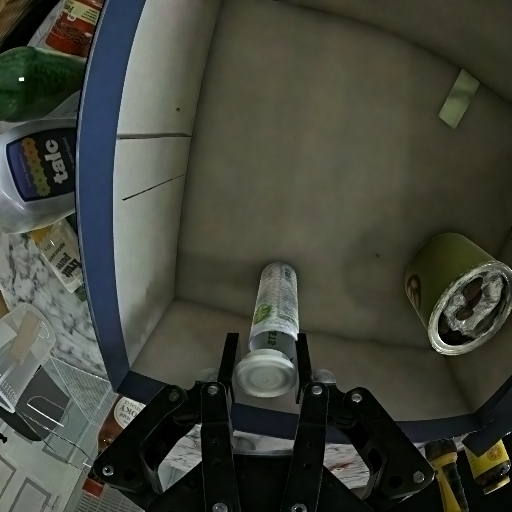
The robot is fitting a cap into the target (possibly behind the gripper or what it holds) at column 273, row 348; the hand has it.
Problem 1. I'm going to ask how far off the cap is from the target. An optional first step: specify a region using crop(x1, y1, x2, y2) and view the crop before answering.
crop(220, 300, 330, 410)
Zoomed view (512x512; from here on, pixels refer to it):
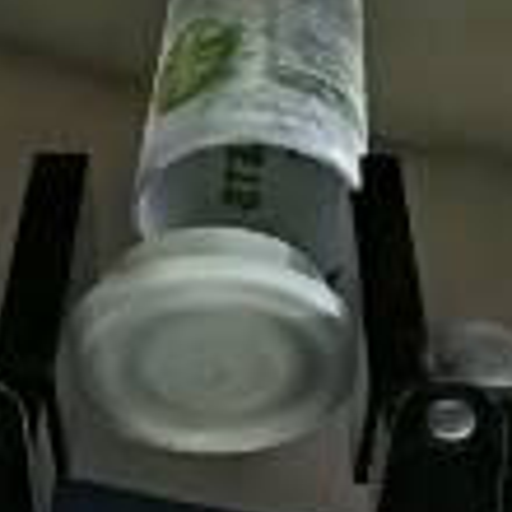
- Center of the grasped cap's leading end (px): [213, 303]
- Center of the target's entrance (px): [249, 223]
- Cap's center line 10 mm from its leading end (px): [211, 367]
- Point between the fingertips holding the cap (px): [215, 201]
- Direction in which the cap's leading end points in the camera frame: [0.05, -0.44, 0.90]
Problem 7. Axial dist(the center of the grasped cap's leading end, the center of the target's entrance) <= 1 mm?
No
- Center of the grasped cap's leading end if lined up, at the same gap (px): [244, 283]
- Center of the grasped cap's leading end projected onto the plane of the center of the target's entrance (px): [219, 244]
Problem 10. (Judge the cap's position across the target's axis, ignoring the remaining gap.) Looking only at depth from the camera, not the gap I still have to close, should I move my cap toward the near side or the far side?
Toward the near side.
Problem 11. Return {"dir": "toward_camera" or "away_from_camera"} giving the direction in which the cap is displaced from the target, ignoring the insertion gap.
{"dir": "away_from_camera"}
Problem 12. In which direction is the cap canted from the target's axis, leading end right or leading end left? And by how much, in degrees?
4° left
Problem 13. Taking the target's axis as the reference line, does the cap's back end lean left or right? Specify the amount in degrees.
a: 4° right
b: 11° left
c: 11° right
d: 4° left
a
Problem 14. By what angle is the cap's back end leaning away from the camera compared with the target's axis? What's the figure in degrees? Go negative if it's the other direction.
0
